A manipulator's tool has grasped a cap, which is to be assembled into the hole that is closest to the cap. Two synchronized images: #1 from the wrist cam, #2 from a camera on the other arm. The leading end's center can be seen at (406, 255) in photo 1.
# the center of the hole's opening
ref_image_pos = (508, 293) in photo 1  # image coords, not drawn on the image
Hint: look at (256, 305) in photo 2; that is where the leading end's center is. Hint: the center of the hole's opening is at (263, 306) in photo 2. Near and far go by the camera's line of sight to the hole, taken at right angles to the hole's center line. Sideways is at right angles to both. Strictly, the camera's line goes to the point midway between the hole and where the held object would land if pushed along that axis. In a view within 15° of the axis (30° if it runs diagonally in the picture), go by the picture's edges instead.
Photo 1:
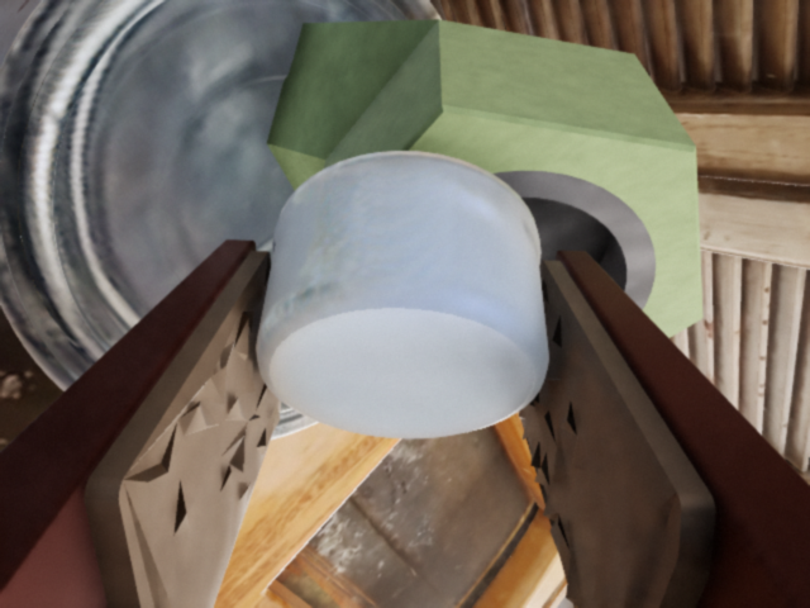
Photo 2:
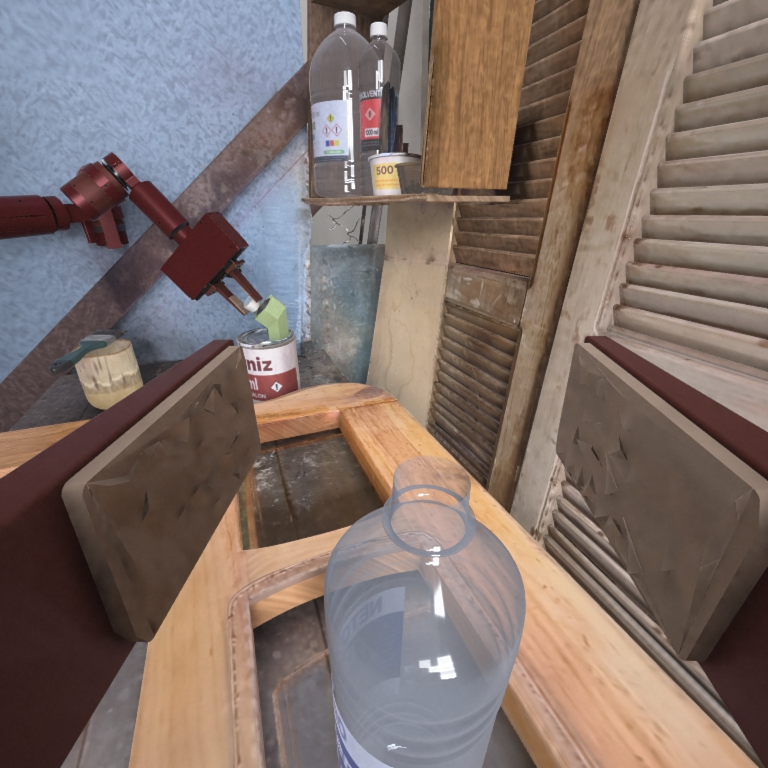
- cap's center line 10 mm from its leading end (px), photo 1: (403, 324)
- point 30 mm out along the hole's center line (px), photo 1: (536, 487)
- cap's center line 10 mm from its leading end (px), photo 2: (251, 302)
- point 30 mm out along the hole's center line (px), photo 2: (249, 296)
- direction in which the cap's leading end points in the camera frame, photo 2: [0.64, 0.42, 0.64]
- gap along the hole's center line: 7.2 mm
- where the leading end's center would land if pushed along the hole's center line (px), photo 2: (259, 308)
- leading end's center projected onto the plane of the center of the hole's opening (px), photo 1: (408, 220)
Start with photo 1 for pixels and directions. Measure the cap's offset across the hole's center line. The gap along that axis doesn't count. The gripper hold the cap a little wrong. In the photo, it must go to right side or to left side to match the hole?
Right side
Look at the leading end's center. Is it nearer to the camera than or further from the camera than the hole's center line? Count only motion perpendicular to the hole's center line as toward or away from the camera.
nearer
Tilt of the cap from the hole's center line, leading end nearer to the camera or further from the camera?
nearer
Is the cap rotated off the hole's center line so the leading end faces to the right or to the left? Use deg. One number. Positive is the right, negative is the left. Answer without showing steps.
+1
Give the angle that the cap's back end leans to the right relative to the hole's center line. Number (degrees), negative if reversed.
-1
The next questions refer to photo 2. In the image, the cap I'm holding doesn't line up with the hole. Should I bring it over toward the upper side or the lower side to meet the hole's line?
upper
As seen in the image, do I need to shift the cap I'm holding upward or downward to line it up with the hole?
upward
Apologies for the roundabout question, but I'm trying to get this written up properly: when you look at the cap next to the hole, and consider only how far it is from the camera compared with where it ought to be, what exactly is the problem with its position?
It's too far from the camera
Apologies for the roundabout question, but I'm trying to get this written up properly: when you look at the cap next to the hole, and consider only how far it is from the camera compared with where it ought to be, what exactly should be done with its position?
Move it closer to the camera
